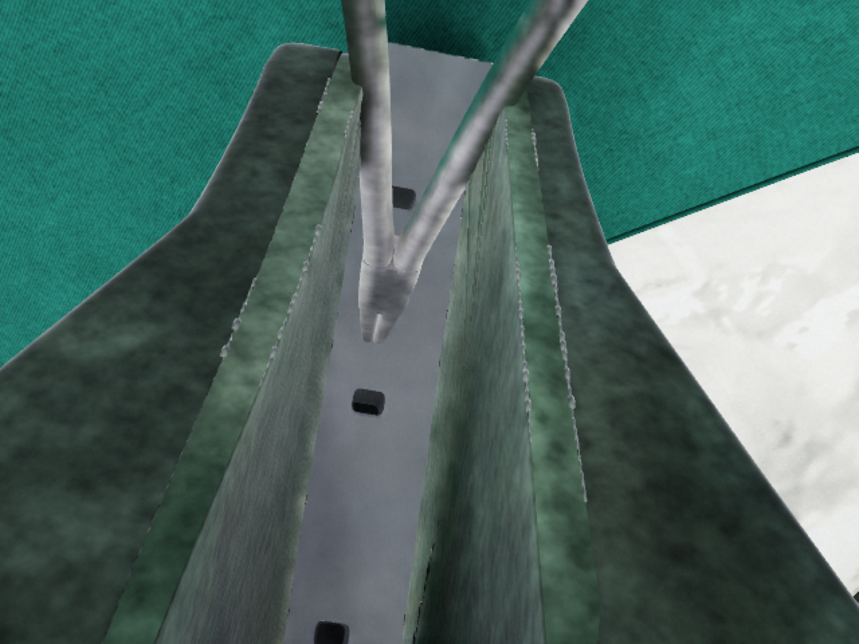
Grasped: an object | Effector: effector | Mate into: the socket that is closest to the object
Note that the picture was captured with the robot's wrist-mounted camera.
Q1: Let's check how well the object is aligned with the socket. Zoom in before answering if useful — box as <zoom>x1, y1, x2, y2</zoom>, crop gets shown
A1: <zoom>260, 230, 470, 440</zoom>
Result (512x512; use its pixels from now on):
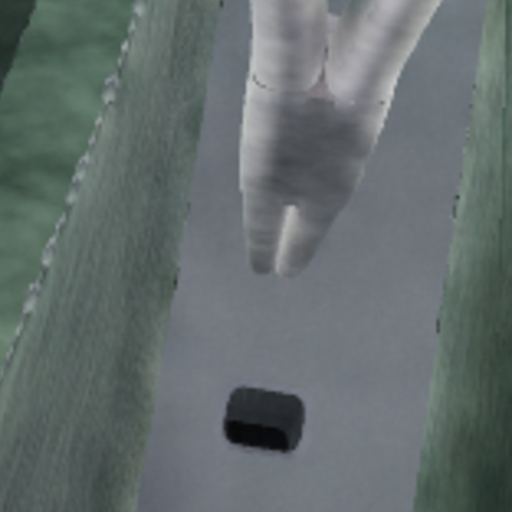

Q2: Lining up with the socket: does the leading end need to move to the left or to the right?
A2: right

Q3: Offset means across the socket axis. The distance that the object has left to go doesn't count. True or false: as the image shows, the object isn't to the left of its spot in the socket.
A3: False

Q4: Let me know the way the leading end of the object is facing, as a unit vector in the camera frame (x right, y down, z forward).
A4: [-0.12, 0.28, 0.95]

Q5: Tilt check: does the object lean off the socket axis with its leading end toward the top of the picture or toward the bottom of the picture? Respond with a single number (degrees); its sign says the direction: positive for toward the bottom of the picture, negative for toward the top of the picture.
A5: -0.3

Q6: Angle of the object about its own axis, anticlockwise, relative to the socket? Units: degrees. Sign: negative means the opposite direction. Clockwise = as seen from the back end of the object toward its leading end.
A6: 0.3

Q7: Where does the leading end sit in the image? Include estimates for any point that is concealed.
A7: [275, 263]

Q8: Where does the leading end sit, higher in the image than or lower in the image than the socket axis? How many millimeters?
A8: higher, 4 mm

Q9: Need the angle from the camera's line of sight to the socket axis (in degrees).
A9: 13.2°

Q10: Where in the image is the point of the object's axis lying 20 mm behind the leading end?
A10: [299, 167]

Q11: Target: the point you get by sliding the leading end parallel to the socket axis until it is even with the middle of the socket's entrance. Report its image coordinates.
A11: [239, 362]

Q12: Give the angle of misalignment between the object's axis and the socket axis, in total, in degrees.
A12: 1.6°
